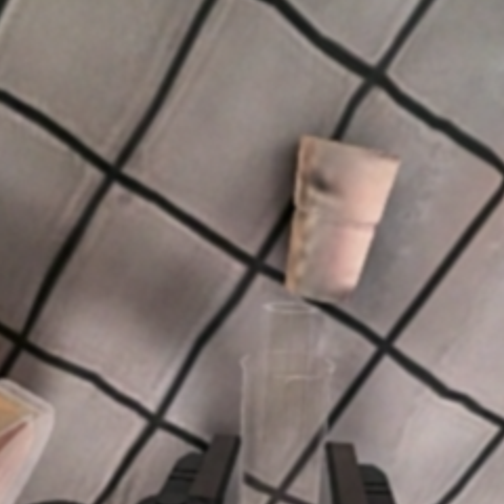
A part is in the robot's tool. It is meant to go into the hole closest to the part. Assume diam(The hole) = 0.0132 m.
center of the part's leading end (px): [291, 307]
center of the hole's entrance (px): [317, 294]
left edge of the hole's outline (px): [287, 287]
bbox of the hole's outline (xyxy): [287, 285, 346, 303]
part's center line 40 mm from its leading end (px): [281, 479]
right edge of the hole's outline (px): [347, 300]
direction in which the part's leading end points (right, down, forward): [0.06, -0.98, -0.21]
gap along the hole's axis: 3.7 mm
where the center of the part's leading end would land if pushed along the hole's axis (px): [294, 291]
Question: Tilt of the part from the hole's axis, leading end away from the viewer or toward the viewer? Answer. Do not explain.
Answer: away
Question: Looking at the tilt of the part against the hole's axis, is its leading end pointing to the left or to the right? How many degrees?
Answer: left, 9°
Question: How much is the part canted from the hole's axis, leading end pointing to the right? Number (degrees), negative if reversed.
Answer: -9
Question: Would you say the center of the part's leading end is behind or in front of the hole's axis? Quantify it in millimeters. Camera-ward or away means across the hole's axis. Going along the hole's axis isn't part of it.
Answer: Can't tell exactly from this view: probably between 9.0 mm in front and 1.0 mm behind. I'd look again from closer, or from another side.
